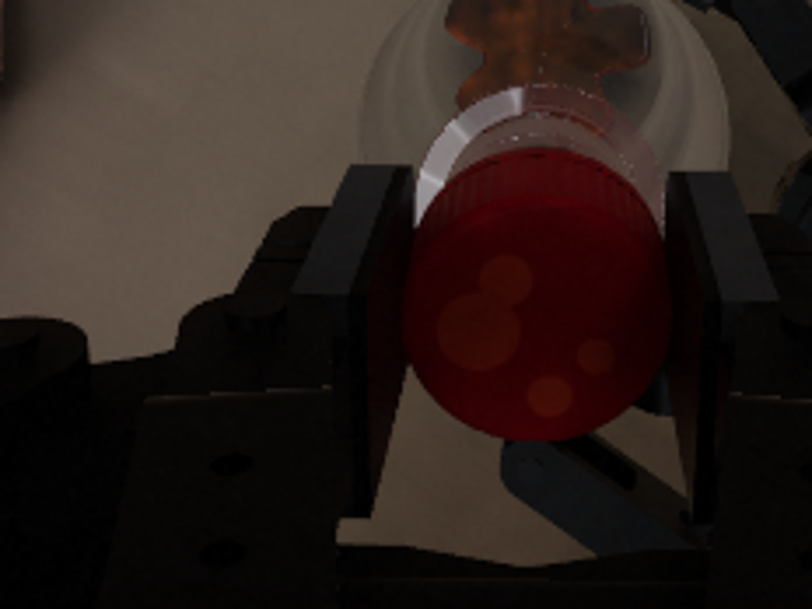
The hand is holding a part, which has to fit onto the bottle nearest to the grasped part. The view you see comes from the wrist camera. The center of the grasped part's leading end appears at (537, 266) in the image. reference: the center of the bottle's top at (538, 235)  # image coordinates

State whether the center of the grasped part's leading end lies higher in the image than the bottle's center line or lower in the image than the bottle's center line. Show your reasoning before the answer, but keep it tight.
Leading end at (537, 266), bottle at (538, 235)
Gap along the axis ≈ 6.6 mm
Pushed straight on, it lands at (537, 253)
Its miss has a component of 18.6 px toward the bottom of the picture
Scale that way ≈ 8.18 px/mm
Offset = 18.6 / 8.18 = 2.3 mm
So: lower

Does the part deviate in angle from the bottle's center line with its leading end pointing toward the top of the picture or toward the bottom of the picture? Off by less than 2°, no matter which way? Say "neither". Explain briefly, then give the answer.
Leading end at (537, 266)
10 mm back along its center line: (537, 303)
If it were straight, that would be at (538, 289)
The difference has a component of 14.9 px toward the bottom of the picture
At about 9.0 px/mm, that's 14.9 / 9.0 = 1.7 mm
Its tail end leans asin(1.7 / 10) = 10° that way, so its leading end points toward the top of the picture
So: up

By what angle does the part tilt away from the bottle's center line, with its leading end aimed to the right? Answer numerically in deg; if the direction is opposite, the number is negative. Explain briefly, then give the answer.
Leading end at (537, 266)
10 mm back along its center line: (537, 303)
If it were straight, that would be at (538, 289)
The difference has a component of 0.7 px to the left
At about 9.22 px/mm, that's 0.7 / 9.22 = 0.1 mm
Its tail end leans asin(0.1 / 10) = 1° that way, so its leading end points to the right
So: 1
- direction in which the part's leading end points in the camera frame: [-0.02, -0.28, 0.96]
